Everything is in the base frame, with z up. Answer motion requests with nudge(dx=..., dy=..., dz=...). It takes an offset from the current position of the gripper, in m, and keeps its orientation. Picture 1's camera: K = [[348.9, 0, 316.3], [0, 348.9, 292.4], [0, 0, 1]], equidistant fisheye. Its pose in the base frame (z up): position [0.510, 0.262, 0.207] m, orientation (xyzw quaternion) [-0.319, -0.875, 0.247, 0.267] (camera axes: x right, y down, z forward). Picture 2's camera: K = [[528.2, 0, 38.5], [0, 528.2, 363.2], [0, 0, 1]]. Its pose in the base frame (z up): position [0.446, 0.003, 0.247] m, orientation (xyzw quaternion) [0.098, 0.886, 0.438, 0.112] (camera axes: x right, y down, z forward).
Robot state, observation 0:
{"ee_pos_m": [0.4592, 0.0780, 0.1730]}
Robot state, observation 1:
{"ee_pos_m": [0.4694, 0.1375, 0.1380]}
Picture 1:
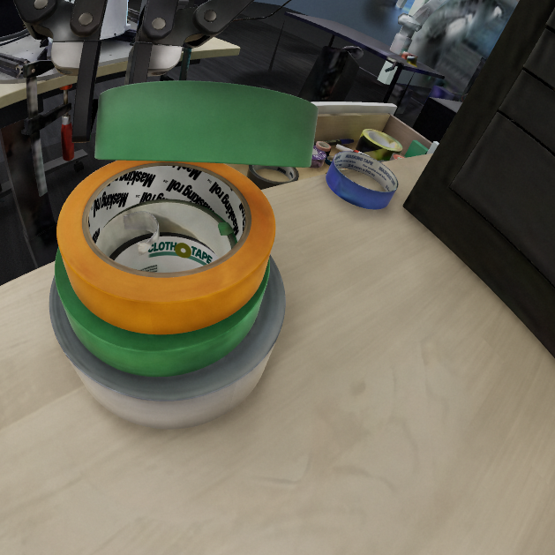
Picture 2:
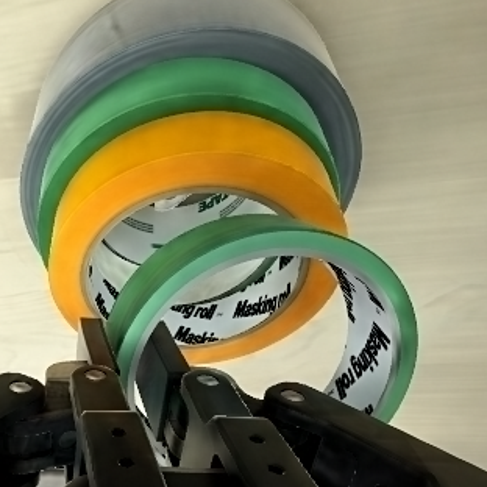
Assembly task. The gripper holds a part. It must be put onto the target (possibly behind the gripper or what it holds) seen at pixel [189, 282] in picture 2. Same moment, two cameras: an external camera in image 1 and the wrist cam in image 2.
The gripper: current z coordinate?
0.1380

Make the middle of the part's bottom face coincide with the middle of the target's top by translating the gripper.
nudge(dx=0.0129, dy=-0.0066, dz=-0.0283)

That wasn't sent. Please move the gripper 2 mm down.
nudge(dx=0.0000, dy=0.0000, dz=-0.0020)
